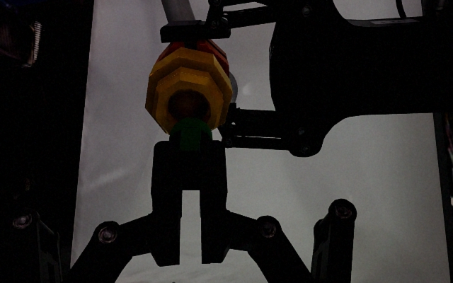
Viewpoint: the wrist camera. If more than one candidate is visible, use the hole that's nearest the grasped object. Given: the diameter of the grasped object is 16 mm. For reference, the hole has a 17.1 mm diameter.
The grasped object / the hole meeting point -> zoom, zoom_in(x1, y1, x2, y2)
zoom_in(120, 60, 260, 200)
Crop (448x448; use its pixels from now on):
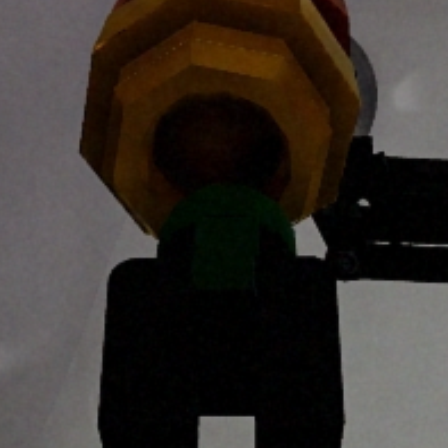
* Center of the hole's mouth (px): x=215, y=163
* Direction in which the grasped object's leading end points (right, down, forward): [-0.08, -0.46, 0.88]
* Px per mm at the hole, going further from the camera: 7.3
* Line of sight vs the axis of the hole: 23.1°
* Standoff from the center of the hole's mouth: 7.7 mm
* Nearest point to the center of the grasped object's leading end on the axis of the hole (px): x=213, y=188
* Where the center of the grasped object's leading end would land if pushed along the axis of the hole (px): x=230, y=209
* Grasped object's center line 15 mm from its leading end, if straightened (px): x=223, y=297
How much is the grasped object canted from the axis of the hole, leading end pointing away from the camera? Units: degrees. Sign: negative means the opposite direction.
0.5
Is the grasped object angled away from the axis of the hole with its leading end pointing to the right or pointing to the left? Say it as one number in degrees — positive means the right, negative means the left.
-1.0
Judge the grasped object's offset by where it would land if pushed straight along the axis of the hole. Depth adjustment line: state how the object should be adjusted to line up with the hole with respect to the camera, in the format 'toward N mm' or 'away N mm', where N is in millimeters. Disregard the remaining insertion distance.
toward 6.3 mm
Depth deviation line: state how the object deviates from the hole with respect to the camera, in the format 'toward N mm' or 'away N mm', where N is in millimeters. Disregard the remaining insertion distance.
away 6.3 mm
